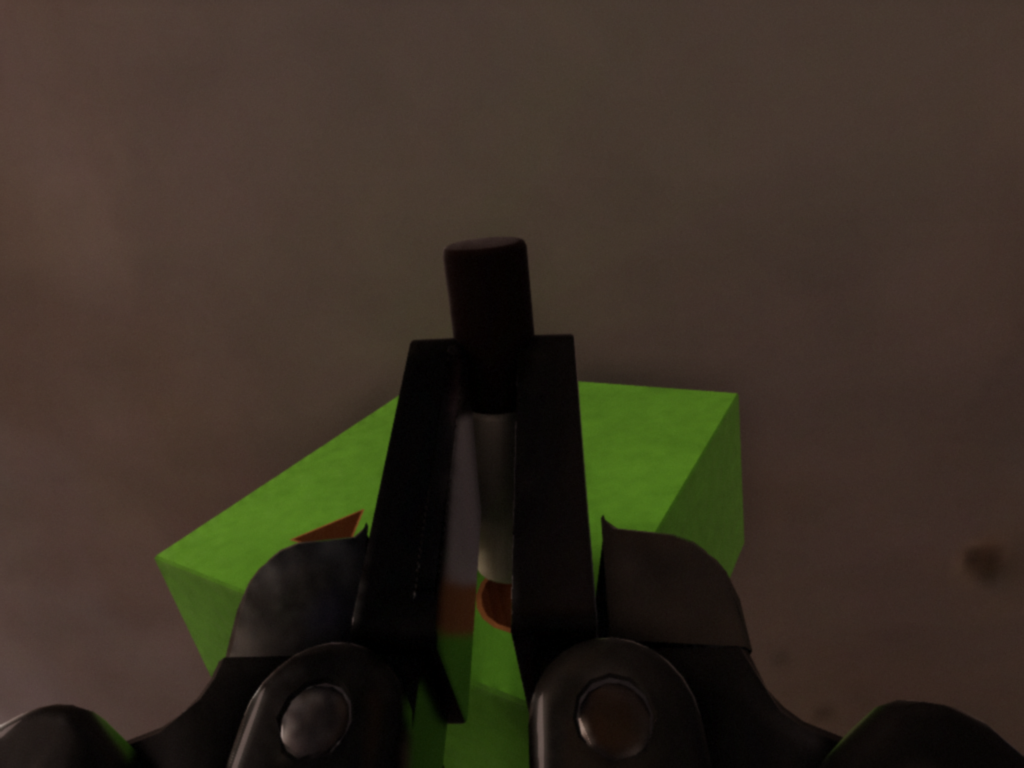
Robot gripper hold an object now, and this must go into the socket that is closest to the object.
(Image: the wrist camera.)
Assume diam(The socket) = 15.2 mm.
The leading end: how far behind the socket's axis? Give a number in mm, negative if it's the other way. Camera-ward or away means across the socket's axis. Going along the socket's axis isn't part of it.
-1.5

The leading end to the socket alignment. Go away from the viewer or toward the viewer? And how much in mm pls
away, 1.5 mm

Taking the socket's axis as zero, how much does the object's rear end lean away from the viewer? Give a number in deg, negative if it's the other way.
1

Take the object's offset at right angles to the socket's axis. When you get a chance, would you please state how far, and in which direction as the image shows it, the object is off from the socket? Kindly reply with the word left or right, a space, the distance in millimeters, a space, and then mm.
left 2.3 mm

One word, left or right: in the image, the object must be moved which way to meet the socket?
right

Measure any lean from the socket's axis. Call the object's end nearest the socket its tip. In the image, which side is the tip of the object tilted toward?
Left

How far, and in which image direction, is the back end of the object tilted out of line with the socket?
7° to the right

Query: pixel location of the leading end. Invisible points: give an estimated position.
(510, 563)

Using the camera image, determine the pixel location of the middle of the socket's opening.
(532, 590)

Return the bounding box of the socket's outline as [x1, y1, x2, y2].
[481, 556, 583, 629]

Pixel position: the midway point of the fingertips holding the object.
(502, 391)

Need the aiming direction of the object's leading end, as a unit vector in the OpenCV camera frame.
[0.05, 0.93, 0.36]

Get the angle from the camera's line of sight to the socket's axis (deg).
50°

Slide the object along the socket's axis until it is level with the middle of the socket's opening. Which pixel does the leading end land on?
(518, 600)

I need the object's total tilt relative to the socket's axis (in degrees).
7°
